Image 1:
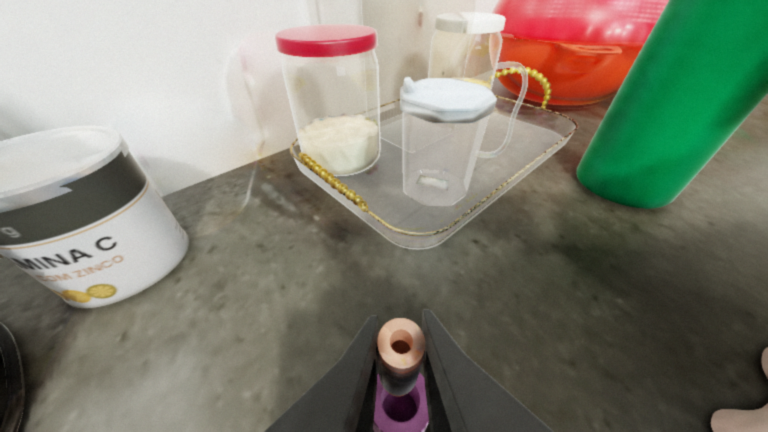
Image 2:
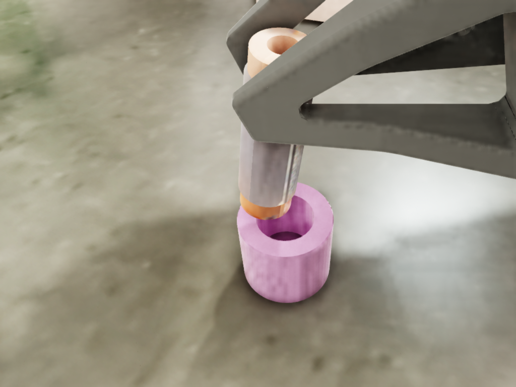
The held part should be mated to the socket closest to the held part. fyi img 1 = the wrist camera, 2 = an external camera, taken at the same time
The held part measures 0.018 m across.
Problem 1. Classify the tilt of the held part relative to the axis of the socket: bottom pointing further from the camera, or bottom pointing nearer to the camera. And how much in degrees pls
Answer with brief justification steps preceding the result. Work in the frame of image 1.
If it were straight, the held part would be seen about 18° from end-on
It's seen about 11° from end-on
Its rear end leans 18 - 11 = 7° nearer to the camera, so its bottom points further from the camera
=> further, 7°

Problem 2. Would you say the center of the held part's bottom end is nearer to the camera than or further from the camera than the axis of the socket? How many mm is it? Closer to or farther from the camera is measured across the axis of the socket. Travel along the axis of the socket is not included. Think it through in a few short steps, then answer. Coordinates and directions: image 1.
Image 1: bottom at [397, 377], socket at [400, 398]
Image 2: bottom at [265, 200], socket at [284, 216]
Let g be the gap along the axis, d the offset away from image 1's camera, and s the offset to the right in image 1
s ≈ -2.2 mm
In image 1 it looks 8.5 mm out along the axis: 0.25 g + 0.97 d + 0.02 s = 8.5
In image 2 it looks 5.4 mm out along the axis: 0.61 g + 0.05 d + 0.79 s = 5.4
Solving: g = 11.2 mm, d = 5.9 mm
=> further, 5.9 mm
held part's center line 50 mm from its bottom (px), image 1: [400, 347]
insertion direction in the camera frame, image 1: [0.01, 0.74, 0.67]
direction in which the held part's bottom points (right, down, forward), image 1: [0.02, 0.66, 0.75]
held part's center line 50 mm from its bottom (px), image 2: [280, 71]
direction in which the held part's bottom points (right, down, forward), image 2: [-0.06, 0.64, 0.76]
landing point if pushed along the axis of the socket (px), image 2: [267, 221]
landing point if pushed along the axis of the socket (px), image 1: [397, 384]
